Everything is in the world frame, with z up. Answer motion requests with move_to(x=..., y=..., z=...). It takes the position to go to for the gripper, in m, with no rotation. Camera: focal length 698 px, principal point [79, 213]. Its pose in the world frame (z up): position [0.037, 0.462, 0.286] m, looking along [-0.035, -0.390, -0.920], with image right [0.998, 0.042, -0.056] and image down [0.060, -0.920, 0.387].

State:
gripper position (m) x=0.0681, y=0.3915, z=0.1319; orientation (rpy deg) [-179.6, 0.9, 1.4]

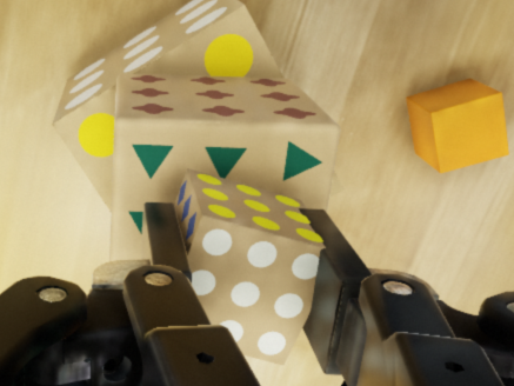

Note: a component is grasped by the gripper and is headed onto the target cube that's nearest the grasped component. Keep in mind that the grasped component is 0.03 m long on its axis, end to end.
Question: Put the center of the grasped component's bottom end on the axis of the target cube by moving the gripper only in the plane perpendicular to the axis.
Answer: move_to(x=0.0667, y=0.3936, z=0.1319)
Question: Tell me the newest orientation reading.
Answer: [-179.6, 0.9, 1.4]
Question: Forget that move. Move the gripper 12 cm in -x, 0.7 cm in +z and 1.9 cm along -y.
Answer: move_to(x=-0.0519, y=0.3725, z=0.1389)
